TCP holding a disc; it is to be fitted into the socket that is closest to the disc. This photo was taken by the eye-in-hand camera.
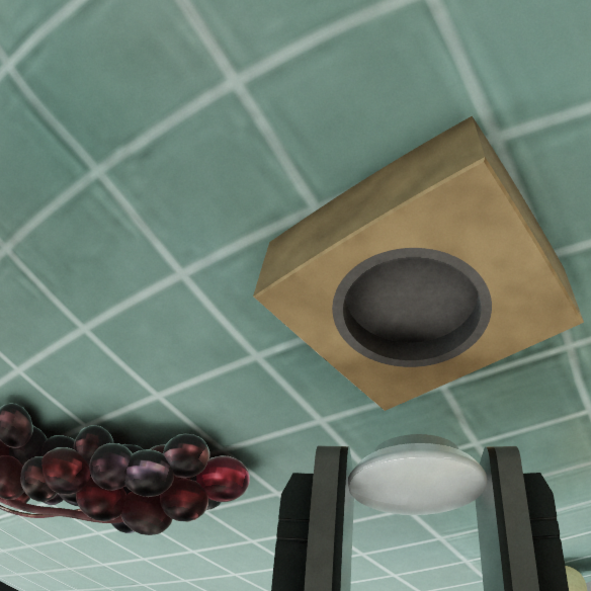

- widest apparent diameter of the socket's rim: 138 px
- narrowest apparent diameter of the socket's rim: 103 px
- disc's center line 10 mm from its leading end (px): (417, 498)
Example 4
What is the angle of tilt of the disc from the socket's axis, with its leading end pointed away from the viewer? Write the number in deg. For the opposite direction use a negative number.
-4
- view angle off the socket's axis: 42°
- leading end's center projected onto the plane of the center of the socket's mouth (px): (412, 356)
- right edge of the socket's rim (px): (481, 311)
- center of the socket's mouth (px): (412, 313)
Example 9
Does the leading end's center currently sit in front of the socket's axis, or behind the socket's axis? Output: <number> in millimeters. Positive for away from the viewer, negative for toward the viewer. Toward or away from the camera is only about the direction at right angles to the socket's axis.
15
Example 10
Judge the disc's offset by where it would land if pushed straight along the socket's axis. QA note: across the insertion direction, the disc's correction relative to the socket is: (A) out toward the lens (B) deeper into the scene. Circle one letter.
A
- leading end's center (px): (416, 456)
